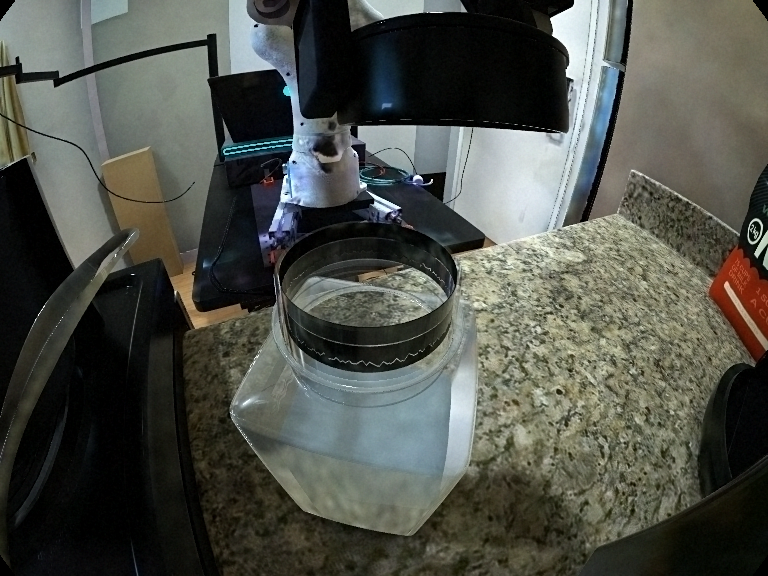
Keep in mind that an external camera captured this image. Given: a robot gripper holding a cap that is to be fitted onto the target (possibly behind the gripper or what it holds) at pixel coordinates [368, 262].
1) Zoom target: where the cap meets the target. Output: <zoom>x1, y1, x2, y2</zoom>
<zoom>160, 0, 590, 430</zoom>
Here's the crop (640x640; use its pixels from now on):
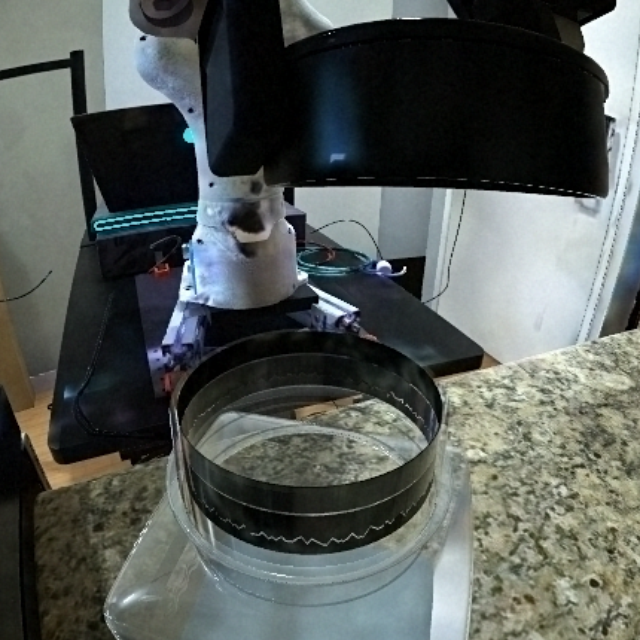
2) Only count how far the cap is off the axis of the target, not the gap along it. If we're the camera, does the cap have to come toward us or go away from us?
toward us
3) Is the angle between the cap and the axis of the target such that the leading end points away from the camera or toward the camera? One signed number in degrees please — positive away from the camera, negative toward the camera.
-10.6
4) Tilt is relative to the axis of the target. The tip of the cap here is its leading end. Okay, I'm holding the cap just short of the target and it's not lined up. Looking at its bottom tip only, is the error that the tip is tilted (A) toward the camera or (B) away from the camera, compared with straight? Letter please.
A
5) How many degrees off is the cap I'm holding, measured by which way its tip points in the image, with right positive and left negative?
4.6°
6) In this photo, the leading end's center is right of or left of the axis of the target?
Right
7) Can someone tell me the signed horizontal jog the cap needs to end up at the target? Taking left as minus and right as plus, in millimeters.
-18.4 mm
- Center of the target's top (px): [309, 391]
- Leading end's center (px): [436, 184]
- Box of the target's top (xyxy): [168, 328, 450, 493]
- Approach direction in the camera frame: [-0.03, 0.78, 0.62]
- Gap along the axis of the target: 34.5 mm
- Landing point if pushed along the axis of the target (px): [413, 365]
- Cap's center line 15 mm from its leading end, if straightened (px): [444, 95]
